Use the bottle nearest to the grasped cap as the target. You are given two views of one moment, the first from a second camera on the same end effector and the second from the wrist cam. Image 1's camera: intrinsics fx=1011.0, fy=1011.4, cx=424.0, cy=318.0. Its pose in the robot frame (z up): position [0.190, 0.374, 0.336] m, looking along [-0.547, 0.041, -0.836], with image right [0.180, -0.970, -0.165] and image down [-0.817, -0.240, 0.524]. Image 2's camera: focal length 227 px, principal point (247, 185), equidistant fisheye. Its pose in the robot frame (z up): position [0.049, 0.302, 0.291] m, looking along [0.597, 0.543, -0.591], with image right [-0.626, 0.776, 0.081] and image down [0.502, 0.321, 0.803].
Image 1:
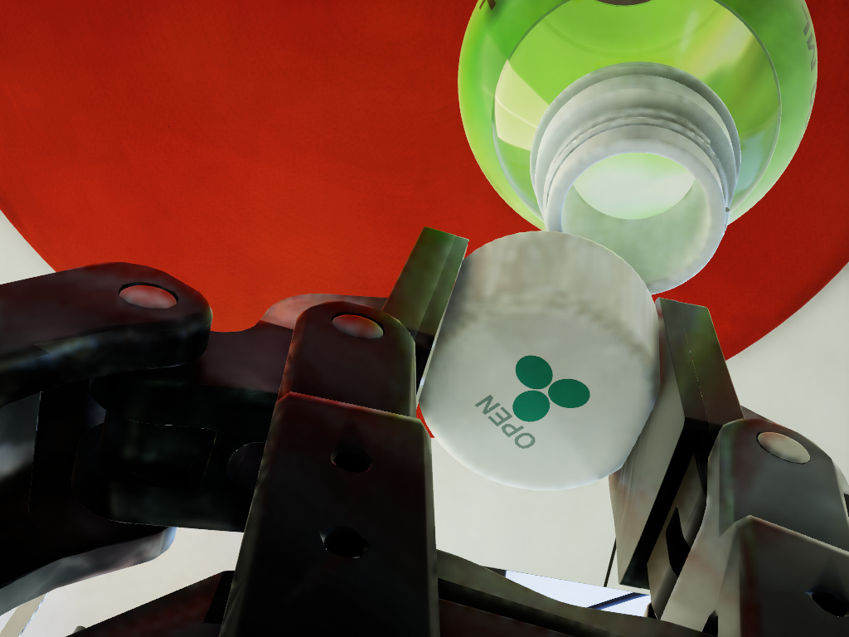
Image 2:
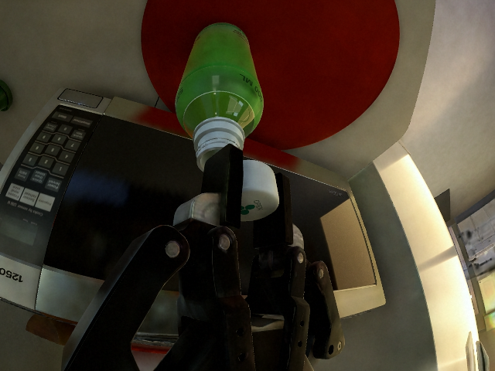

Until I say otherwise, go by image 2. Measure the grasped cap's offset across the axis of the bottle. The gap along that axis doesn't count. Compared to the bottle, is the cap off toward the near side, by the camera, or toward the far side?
Toward the near side, 3 mm.
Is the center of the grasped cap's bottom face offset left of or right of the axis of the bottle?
Right
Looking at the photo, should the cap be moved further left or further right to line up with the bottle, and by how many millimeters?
Further left, 14 mm
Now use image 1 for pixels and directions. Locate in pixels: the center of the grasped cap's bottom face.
(545, 325)
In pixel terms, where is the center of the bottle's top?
(634, 221)
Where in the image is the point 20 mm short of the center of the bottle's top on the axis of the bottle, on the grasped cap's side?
(635, 292)
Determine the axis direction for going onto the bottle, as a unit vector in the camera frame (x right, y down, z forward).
[0.16, -0.52, 0.84]
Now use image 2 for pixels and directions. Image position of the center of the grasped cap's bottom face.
(245, 178)
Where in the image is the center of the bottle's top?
(218, 162)
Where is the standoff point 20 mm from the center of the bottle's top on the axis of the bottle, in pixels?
(218, 191)
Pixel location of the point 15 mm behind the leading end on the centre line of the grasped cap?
(247, 203)
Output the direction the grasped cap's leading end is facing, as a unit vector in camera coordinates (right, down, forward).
[-0.09, -0.80, 0.59]
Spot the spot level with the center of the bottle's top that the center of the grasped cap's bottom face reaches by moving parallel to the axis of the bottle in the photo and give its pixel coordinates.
(243, 157)
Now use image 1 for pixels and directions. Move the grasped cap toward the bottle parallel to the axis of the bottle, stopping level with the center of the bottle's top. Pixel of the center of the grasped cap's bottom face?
(551, 272)
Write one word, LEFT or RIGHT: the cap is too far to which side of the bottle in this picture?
LEFT
